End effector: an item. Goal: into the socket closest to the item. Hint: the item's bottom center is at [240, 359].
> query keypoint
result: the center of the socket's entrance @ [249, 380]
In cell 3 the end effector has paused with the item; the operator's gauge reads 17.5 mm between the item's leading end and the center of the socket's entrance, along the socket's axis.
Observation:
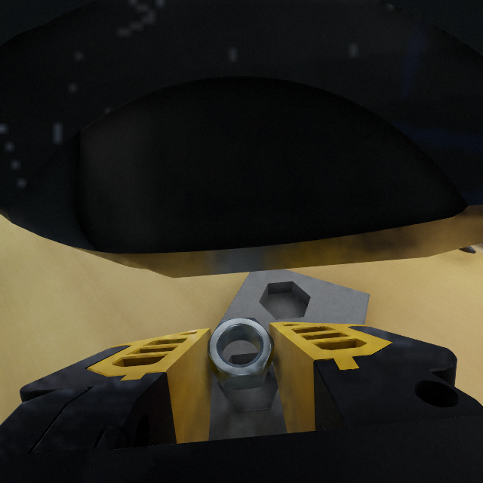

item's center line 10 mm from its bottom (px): [240, 346]
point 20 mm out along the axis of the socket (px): [248, 355]
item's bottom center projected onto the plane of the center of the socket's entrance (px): [242, 380]
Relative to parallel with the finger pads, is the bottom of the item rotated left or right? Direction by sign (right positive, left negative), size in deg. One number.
-1
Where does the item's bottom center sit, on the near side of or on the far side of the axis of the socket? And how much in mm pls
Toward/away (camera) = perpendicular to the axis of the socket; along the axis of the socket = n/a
0.1 mm to the near side
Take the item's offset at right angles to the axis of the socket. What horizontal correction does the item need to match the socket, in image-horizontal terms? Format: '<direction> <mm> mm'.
right 3.0 mm
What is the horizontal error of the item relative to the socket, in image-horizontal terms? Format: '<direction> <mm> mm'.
left 3.0 mm
